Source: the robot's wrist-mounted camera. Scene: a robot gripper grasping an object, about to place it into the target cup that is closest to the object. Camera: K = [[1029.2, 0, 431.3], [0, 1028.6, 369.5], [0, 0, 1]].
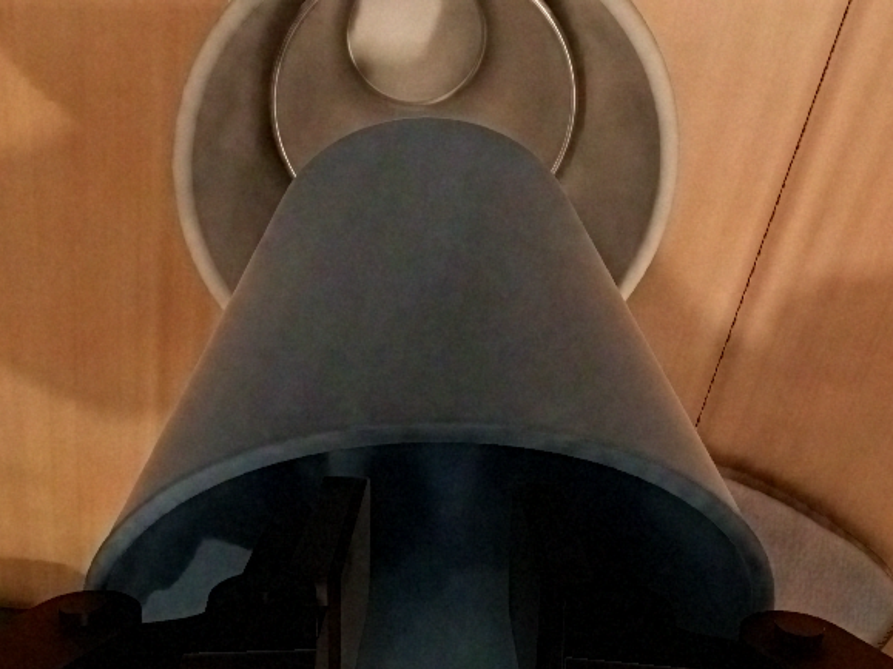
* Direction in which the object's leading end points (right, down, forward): [-0.01, -0.72, 0.69]
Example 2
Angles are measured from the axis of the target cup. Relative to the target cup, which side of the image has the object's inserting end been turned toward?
Right
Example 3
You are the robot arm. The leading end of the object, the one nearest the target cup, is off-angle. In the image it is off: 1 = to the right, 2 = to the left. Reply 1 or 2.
1
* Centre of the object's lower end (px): (424, 237)
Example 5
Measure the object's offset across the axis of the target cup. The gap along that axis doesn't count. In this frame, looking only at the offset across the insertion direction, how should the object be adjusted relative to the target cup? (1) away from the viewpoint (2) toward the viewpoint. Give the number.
2
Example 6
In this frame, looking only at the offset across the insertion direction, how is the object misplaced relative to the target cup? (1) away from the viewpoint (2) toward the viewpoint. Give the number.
1
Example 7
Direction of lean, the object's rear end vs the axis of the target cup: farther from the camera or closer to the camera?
Farther
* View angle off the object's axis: 39 degrees
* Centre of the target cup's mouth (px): (427, 190)
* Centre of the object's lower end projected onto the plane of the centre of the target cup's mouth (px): (423, 216)
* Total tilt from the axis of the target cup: 14 degrees
